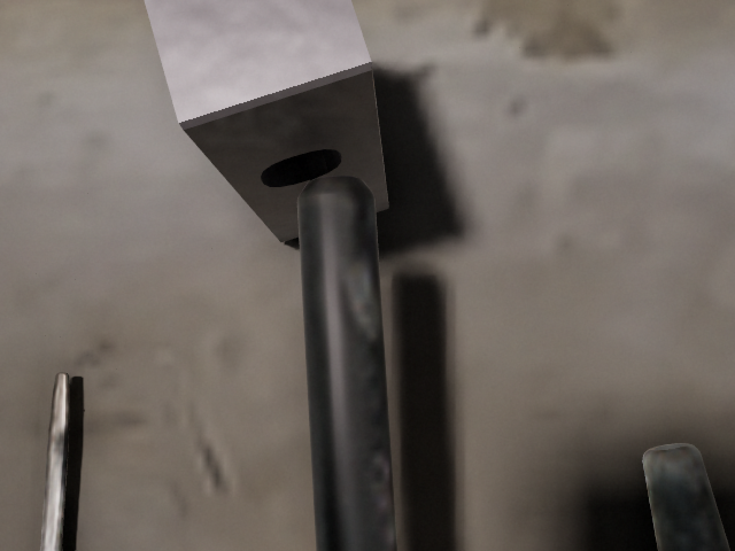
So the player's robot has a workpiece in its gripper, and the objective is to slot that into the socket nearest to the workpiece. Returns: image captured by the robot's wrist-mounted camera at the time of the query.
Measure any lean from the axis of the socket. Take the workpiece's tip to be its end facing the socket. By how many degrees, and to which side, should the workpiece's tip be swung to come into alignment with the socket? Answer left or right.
14 degrees, left

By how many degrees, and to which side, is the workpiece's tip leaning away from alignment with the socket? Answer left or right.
14 degrees, right

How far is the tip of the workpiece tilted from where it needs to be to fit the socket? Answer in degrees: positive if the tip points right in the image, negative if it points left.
+14°

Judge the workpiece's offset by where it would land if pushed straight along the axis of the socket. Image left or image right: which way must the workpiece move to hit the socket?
Image left

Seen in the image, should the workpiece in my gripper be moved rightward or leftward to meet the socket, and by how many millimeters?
Leftward, 3.3 mm

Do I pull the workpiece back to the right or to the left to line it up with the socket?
left

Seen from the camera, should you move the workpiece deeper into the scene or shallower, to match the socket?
Deeper

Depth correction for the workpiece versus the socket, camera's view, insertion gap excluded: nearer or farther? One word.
farther

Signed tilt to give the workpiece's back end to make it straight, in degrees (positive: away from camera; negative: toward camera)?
-5°
